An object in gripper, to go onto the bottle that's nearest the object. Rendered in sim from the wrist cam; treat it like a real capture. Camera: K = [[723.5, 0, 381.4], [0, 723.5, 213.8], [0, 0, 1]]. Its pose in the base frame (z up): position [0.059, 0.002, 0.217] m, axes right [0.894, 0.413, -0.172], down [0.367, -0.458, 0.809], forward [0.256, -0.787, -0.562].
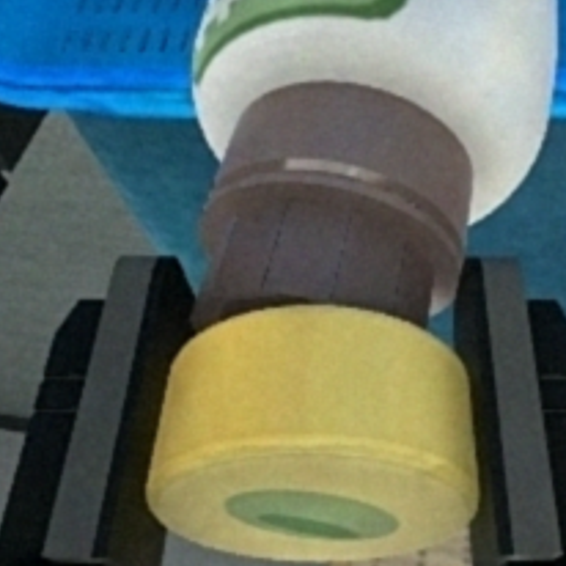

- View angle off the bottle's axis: 68°
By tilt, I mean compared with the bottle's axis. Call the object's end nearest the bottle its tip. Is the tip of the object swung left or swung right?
It's swung left.
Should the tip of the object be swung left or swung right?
It should be swung right.
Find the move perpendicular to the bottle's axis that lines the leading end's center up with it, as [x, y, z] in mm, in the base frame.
[-2.2, -4.3, 0.0]
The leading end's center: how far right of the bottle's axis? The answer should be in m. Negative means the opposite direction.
0.0032
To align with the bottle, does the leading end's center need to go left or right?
Left
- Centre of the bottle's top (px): (305, 350)
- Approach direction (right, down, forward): [0.17, -0.81, 0.56]
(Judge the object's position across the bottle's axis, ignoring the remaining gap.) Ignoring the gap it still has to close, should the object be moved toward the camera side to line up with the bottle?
No
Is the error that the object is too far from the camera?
No
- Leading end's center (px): (321, 382)
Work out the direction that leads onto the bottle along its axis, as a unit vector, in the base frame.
[0.00, 0.00, -1.00]
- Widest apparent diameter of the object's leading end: 296 px
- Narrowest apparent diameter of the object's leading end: 142 px
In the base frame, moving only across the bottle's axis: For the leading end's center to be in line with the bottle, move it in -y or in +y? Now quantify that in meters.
-y, 0.0043 m
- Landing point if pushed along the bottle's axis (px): (329, 346)
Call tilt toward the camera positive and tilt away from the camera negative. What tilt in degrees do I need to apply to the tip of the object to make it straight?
+8°
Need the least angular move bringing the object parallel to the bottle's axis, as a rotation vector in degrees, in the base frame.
[10, -7, 0]
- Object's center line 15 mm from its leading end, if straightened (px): (295, 494)
